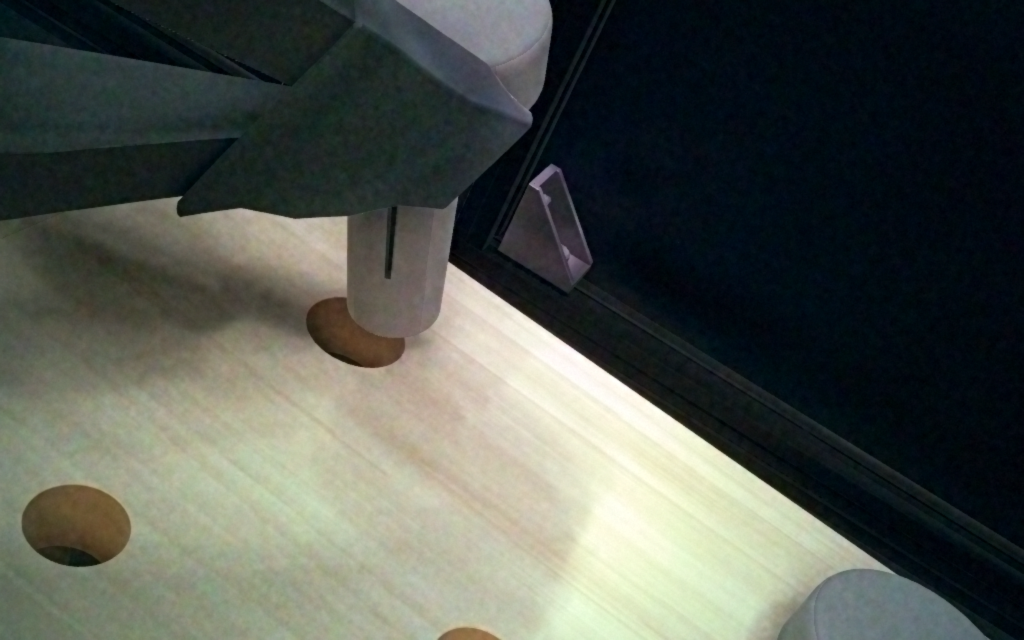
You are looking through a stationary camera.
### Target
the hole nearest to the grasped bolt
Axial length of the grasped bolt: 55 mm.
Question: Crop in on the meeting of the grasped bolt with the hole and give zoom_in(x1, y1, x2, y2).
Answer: zoom_in(250, 190, 490, 430)
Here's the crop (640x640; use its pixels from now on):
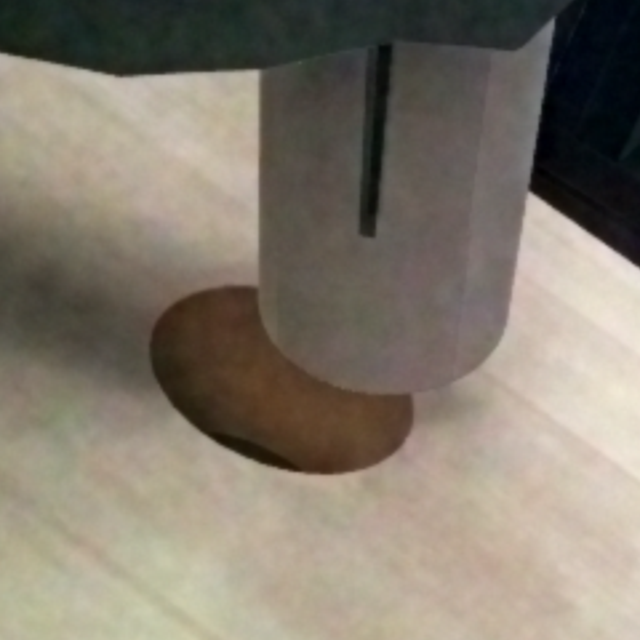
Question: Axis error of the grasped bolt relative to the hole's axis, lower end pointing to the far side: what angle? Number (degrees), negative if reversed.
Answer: 10
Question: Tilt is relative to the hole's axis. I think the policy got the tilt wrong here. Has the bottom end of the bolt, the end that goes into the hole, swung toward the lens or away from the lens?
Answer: away
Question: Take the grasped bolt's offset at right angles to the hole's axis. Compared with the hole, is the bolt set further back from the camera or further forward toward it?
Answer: Further back
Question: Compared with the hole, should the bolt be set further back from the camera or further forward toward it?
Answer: Further forward
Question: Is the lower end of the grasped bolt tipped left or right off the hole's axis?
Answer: Right
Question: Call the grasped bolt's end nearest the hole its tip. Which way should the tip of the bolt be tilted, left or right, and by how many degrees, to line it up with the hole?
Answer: Left, 13 degrees
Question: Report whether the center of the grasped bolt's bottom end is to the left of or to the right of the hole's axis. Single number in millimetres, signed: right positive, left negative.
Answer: 4
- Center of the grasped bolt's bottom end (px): (383, 306)
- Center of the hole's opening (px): (283, 377)
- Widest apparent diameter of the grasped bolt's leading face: 252 px
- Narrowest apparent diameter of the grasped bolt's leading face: 178 px
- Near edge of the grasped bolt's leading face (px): (352, 395)
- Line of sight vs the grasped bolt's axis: 44°
